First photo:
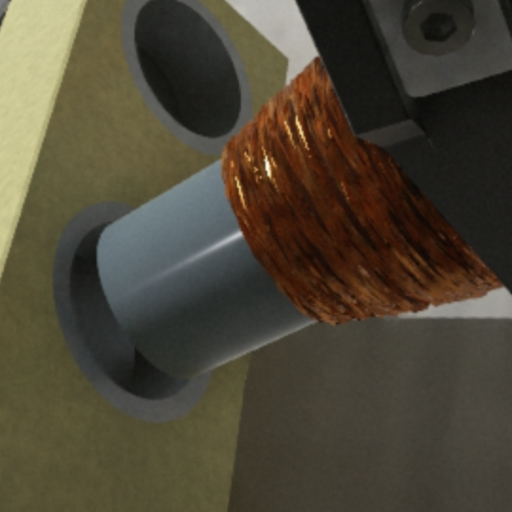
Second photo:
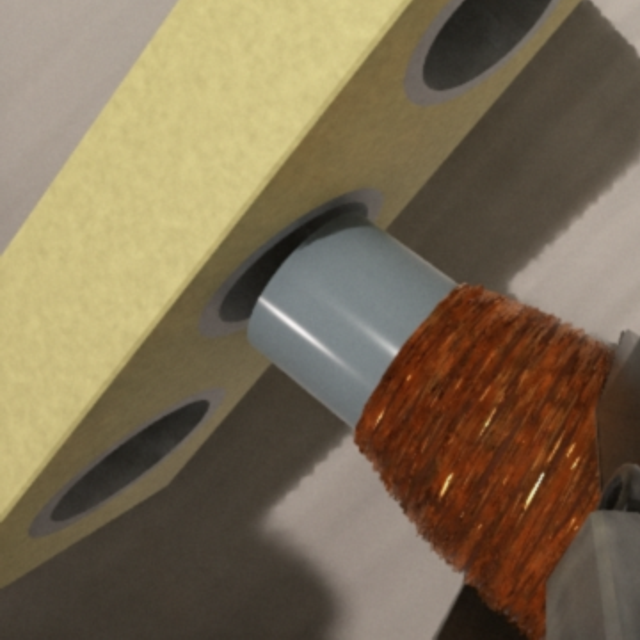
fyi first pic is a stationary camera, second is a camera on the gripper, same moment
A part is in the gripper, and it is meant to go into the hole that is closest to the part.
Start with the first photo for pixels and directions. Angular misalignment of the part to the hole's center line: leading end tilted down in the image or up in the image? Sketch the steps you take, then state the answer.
Leading end at (153, 298)
30 mm back along its center line: (339, 202)
If it were straight, that would be at (333, 233)
The difference has a component of 27.9 px up in the image
At about 8.03 px/mm, that's 27.9 / 8.03 = 3.5 mm
Its tail end leans asin(3.5 / 30) = 7° that way, so its leading end points down in the image
Final answer: Down
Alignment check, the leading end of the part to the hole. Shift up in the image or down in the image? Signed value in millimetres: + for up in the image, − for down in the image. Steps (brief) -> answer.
Leading end at (153, 298), hole at (137, 308)
Gap along the axis ≈ 3.7 mm
Pushed straight in, it lands at (135, 305)
Its miss has a component of 3.8 px up in the image
Scale that way ≈ 6.86 px/mm
Offset = 3.8 / 6.86 = 0.6 mm
Final answer: -0.6
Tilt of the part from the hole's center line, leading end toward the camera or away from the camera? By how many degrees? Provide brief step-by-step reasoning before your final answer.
If it were straight, the part would be seen about 51° from end-on
It's seen about 62° from end-on
Its tail end leans 62 - 51 = 11° away from the camera, so its leading end points toward the camera
Final answer: 11° toward
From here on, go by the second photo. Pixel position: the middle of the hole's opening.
(298, 261)
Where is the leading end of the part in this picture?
(310, 278)
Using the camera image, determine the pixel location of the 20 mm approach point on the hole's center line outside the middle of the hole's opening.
(375, 357)
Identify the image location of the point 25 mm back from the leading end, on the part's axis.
(432, 372)
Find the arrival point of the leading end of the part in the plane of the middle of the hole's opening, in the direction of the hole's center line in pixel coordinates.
(297, 261)
